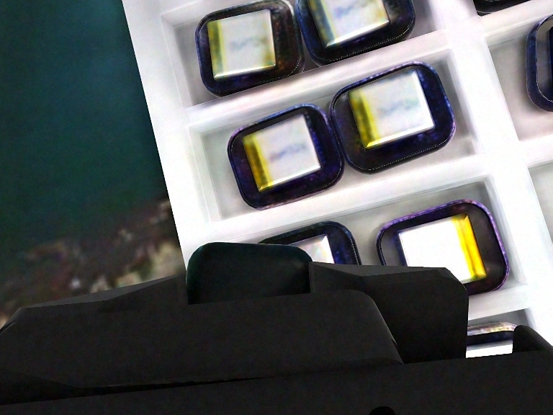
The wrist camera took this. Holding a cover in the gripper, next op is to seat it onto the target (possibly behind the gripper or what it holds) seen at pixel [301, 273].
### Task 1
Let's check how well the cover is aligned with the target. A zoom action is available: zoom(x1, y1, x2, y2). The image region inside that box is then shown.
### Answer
zoom(150, 160, 380, 390)
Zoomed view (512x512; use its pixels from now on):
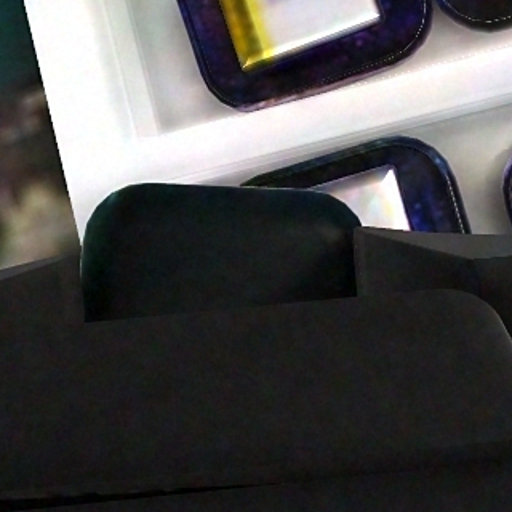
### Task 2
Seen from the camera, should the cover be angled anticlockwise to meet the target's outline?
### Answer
Yes
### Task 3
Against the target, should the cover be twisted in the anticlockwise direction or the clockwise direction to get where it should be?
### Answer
anticlockwise
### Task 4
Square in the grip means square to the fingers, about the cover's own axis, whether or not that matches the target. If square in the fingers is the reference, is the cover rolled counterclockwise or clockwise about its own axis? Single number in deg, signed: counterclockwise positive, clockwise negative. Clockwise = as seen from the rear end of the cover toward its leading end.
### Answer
-7.8
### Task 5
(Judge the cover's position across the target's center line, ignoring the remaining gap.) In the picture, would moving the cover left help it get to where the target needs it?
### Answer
No
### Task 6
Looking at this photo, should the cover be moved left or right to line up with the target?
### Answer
It should be moved right.
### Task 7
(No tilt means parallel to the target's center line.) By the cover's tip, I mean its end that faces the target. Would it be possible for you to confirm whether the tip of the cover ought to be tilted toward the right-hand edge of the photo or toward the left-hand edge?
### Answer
It ought to be tilted toward the right-hand edge.
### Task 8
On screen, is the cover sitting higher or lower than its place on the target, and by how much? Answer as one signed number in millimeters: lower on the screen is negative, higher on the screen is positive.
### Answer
-6.0 mm
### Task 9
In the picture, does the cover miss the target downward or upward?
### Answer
It misses downward in the picture.
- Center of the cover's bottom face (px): (223, 306)
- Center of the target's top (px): (338, 253)
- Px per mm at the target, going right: 5.3
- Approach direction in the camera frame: [0.20, 0.05, 0.98]
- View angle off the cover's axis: 2.8°
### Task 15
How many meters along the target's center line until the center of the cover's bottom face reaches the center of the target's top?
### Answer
Can't tell exactly when looking along the axis: roughly 0.0230 to 0.0450 m. A look from the side would settle it.
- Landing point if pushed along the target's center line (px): (265, 284)
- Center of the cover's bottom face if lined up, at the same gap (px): (308, 270)
